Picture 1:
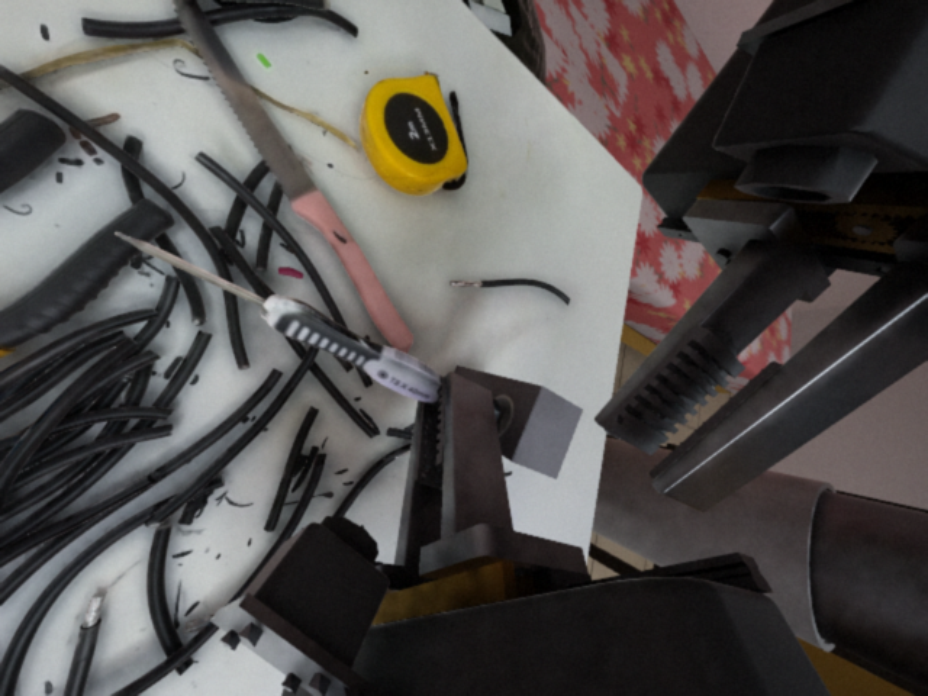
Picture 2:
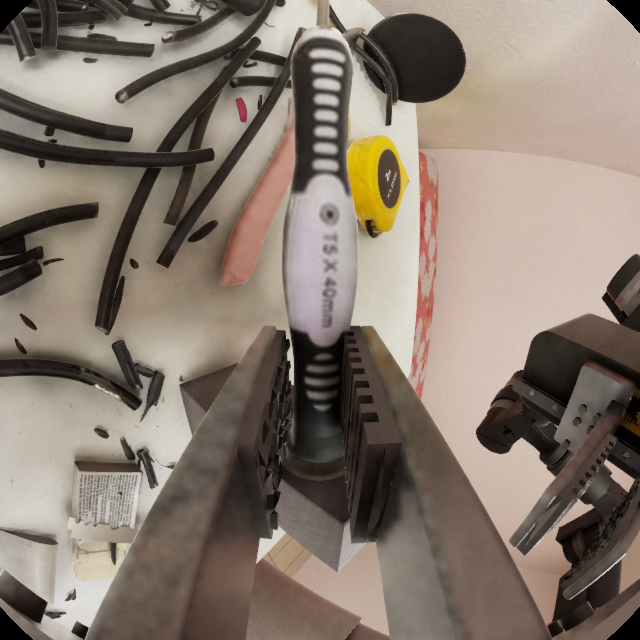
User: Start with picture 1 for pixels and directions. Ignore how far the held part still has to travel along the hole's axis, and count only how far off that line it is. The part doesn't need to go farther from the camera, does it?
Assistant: Yes, it does.
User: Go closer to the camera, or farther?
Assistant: Farther.
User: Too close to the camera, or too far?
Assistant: Too close.
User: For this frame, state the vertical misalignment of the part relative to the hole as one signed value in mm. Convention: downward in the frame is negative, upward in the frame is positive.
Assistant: -1.9 mm
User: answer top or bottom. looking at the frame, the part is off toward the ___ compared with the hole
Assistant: bottom
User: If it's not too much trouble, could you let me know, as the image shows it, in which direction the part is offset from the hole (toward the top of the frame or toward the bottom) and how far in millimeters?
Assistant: Toward the bottom of the frame, 1.9 mm
